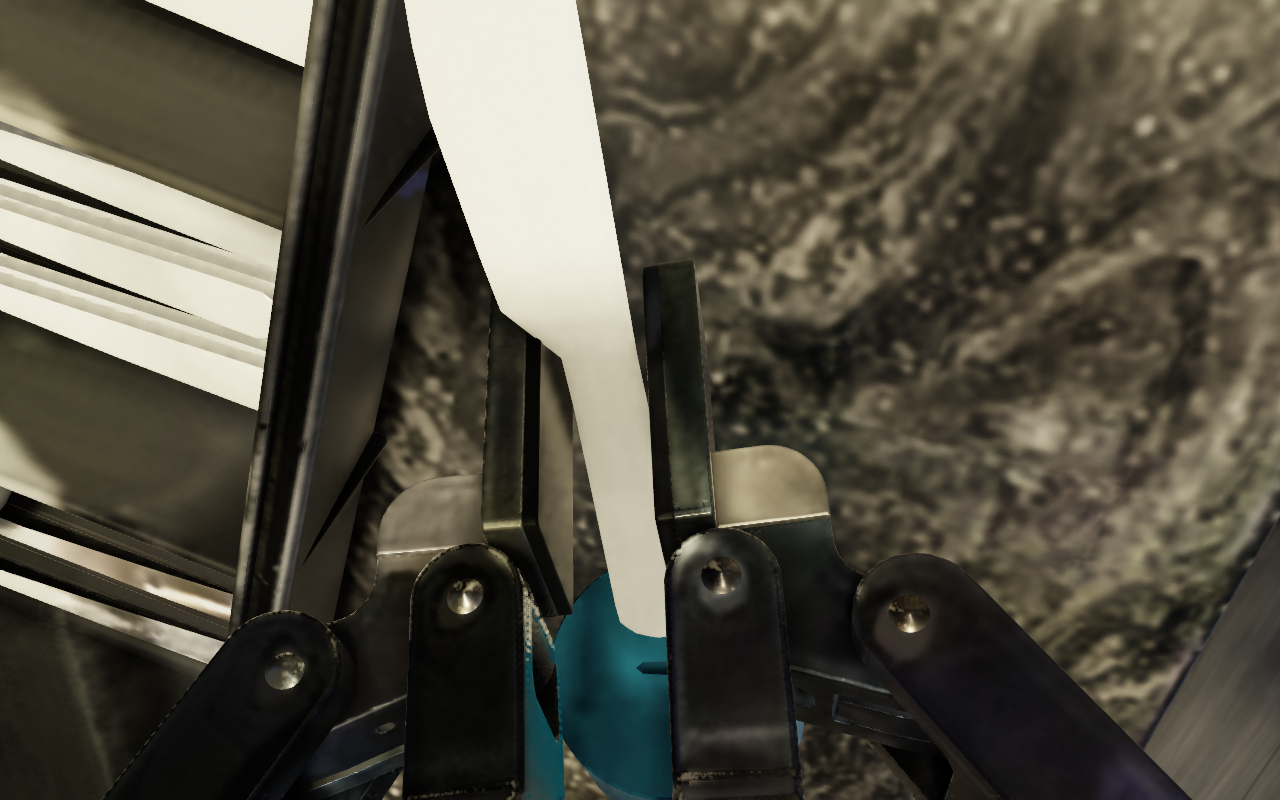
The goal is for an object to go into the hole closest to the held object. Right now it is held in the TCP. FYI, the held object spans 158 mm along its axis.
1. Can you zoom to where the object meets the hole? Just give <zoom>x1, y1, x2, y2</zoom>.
<zoom>570, 490, 770, 690</zoom>
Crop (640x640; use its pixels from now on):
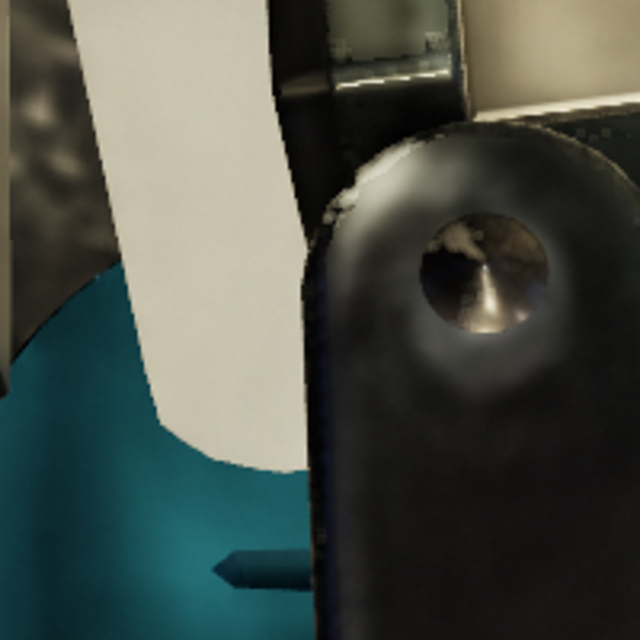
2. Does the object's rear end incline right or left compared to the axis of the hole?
right
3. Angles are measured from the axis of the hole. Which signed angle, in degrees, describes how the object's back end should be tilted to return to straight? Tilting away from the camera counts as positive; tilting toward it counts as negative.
-5°
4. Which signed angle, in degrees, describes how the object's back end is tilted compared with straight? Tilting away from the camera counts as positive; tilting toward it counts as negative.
+5°
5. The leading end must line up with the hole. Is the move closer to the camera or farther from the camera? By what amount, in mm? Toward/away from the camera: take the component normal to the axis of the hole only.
0.4 mm closer
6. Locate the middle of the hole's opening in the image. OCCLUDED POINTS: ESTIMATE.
[328, 569]
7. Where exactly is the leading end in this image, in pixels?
[288, 459]
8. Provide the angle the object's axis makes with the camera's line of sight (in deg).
26
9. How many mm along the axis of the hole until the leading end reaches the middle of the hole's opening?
18.6 mm
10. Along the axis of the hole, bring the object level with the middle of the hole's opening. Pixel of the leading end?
[327, 563]
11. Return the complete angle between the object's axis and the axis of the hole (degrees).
6
